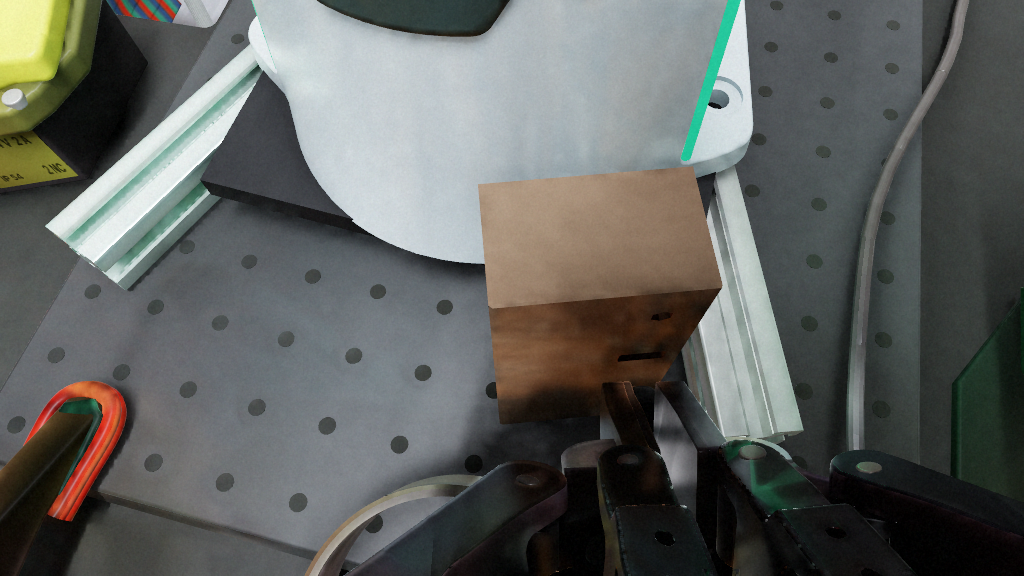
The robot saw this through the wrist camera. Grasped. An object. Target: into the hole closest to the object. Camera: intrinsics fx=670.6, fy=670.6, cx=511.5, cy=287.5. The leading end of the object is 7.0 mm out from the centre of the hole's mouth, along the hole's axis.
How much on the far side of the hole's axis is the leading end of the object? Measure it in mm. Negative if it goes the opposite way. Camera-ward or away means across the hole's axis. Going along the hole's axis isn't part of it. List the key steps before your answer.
Leading end at (639, 385), hole at (641, 356)
Gap along the axis ≈ 7.0 mm
Pushed straight in, it lands at (635, 359)
Its miss has a component of 1.8 px away from the camera
Scale that way ≈ 1.19 px/mm
Offset = 1.8 / 1.19 = 1.5 mm
Final answer: 1.5
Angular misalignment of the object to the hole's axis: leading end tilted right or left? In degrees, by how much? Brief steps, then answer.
Leading end at (639, 385)
10 mm back along its center line: (641, 425)
If it were straight, that would be at (646, 424)
The difference has a component of 6.0 px left
At about 4.08 px/mm, that's 6.0 / 4.08 = 1.5 mm
Its tail end leans asin(1.5 / 10) = 9° that way, so its leading end points right
Final answer: Right, 9 deg
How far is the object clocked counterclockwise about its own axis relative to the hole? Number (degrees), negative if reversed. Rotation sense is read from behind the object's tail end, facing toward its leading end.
-1
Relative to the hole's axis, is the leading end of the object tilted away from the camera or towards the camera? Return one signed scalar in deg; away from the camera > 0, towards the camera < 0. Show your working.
Leading end at (639, 385)
10 mm back along its center line: (641, 425)
If it were straight, that would be at (646, 424)
The difference has a component of 2.2 px away from the camera
At about 0.86 px/mm, that's 2.2 / 0.86 = 2.6 mm
Its tail end leans asin(2.6 / 10) = 15° that way, so its leading end points towards the camera
Final answer: -15
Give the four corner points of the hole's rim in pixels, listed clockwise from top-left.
(619, 355), (666, 351), (662, 357), (616, 361)
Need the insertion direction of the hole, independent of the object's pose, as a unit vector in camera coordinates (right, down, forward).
[-0.09, -0.90, 0.42]
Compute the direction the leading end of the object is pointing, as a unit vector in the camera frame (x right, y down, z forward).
[0.00, -0.99, 0.15]
